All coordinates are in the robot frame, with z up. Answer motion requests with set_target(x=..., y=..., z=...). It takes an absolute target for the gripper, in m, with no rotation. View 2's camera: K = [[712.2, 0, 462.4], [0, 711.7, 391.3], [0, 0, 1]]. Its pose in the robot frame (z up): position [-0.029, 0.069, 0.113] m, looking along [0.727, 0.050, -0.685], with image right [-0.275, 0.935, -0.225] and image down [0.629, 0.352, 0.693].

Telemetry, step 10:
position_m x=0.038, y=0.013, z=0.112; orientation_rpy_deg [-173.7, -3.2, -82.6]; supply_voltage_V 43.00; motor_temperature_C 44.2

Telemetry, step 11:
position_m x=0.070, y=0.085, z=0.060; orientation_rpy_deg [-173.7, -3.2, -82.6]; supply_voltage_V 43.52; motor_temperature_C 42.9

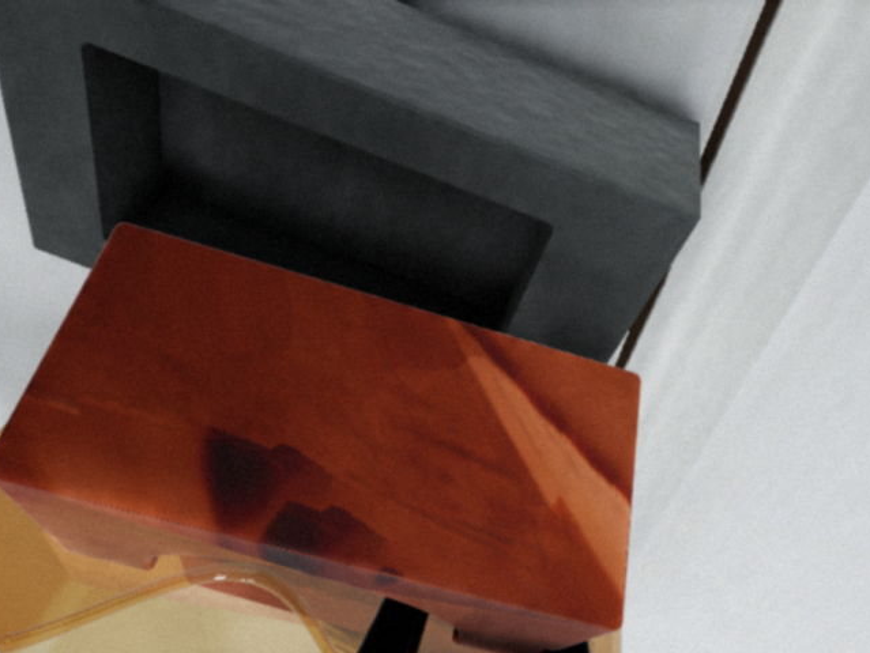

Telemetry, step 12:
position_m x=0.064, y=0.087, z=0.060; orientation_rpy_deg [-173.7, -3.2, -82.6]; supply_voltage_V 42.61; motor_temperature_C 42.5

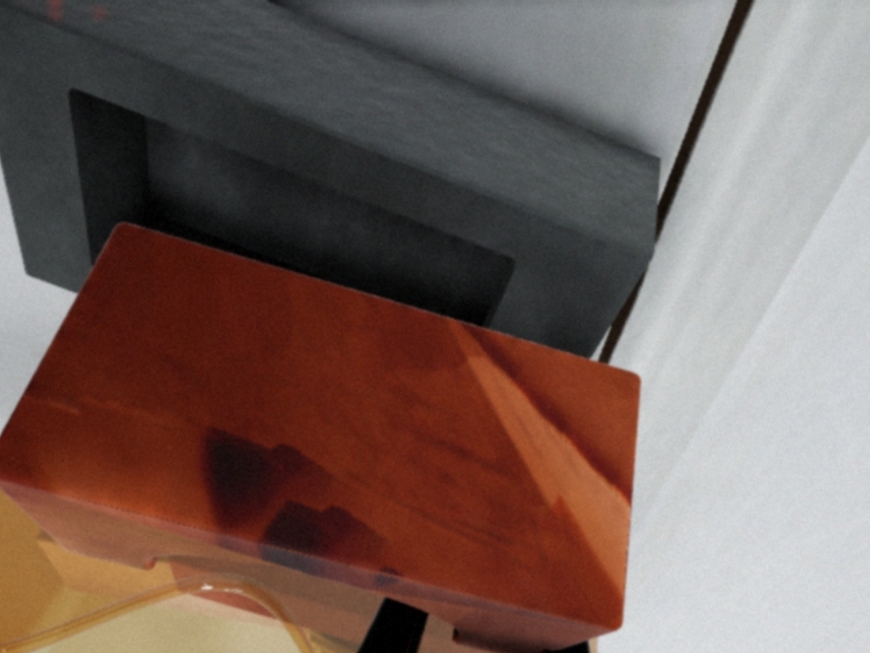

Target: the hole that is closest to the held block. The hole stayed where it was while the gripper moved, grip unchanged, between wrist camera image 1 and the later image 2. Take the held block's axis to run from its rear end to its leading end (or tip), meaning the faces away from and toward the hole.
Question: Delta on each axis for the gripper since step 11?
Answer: x=-0.006, y=0.002, z=0.000
